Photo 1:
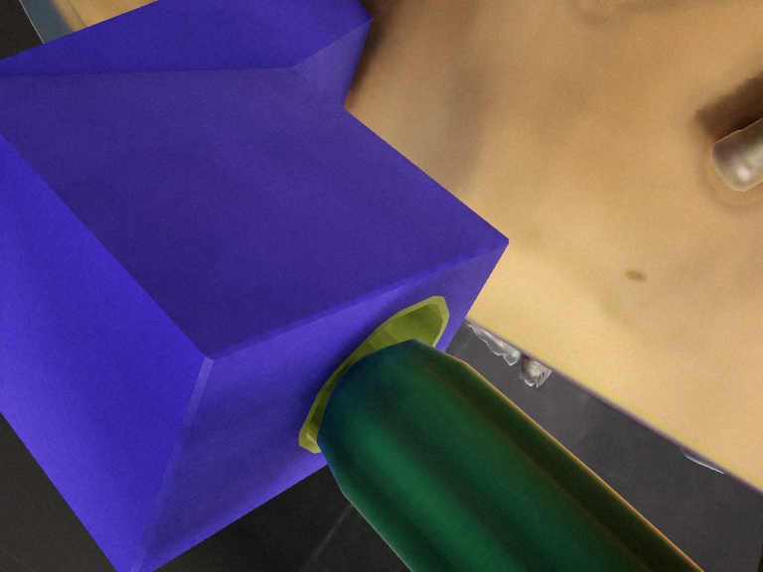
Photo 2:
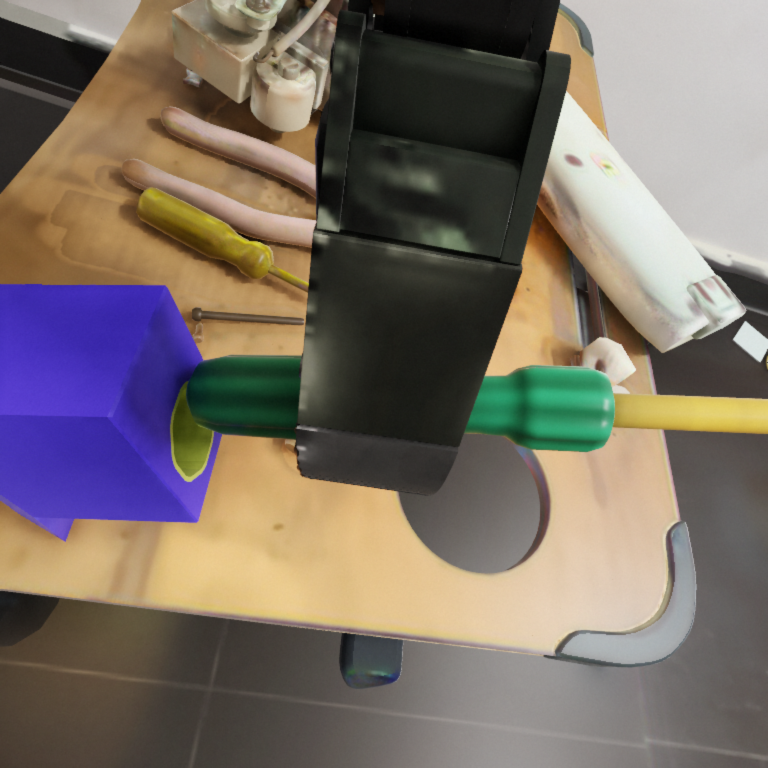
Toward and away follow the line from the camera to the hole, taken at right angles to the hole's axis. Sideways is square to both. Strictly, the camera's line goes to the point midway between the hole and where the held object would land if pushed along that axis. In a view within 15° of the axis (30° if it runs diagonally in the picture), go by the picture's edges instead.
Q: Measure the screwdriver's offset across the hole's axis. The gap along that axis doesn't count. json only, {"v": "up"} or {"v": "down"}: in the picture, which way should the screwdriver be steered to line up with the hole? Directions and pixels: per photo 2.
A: {"v": "down"}
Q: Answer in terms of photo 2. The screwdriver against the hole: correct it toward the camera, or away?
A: away
